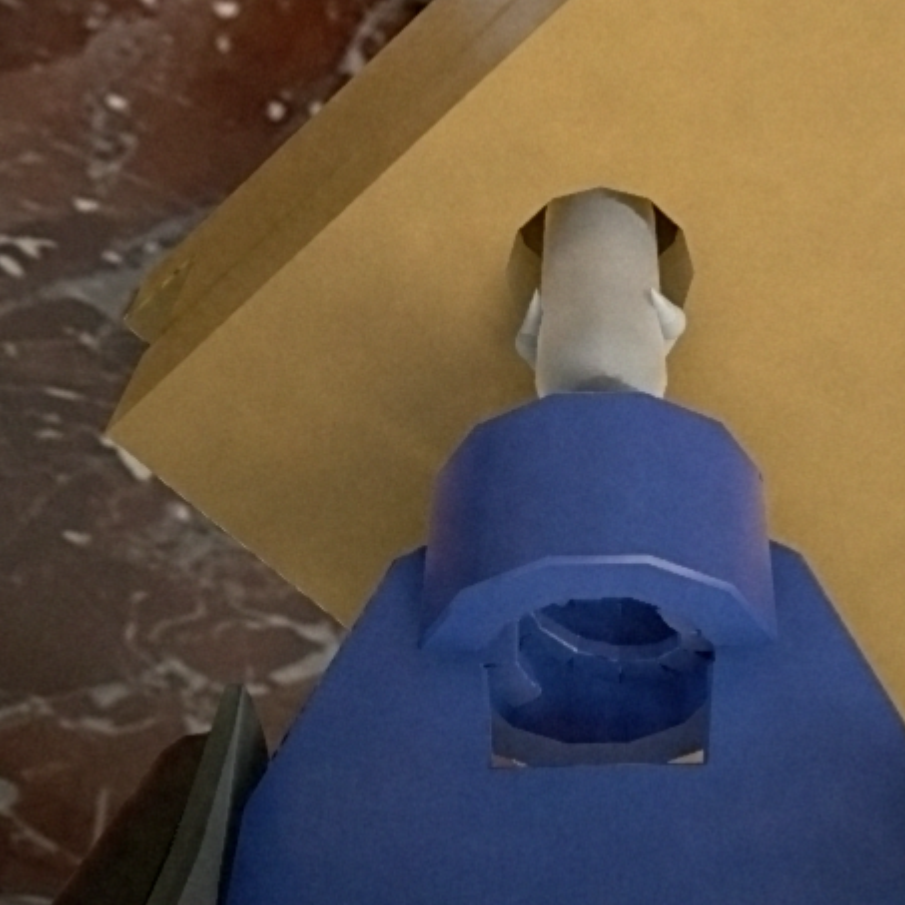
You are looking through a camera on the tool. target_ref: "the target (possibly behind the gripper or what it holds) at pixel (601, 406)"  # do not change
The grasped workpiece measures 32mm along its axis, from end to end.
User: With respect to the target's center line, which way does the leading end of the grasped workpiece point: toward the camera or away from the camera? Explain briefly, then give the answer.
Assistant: If it were straight, the grasped workpiece would be seen about 36° from end-on
It's seen about 52° from end-on
Its tail end leans 52 - 36 = 16° away from the camera, so its leading end points toward the camera
So: toward
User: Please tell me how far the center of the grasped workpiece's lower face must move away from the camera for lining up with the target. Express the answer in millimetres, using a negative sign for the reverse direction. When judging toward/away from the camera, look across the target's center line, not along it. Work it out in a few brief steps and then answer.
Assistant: Leading end at (598, 497), target at (601, 406)
Gap along the axis ≈ 6.3 mm
Pushed straight on, it lands at (598, 440)
Its miss has a component of 33.2 px away from the camera
Scale that way ≈ 12.74 px/mm
Offset = 33.2 / 12.74 = 2.6 mm
So: -2.6
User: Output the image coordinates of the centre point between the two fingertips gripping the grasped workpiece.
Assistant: (599, 838)
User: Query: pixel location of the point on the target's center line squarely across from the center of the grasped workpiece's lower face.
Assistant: (601, 462)
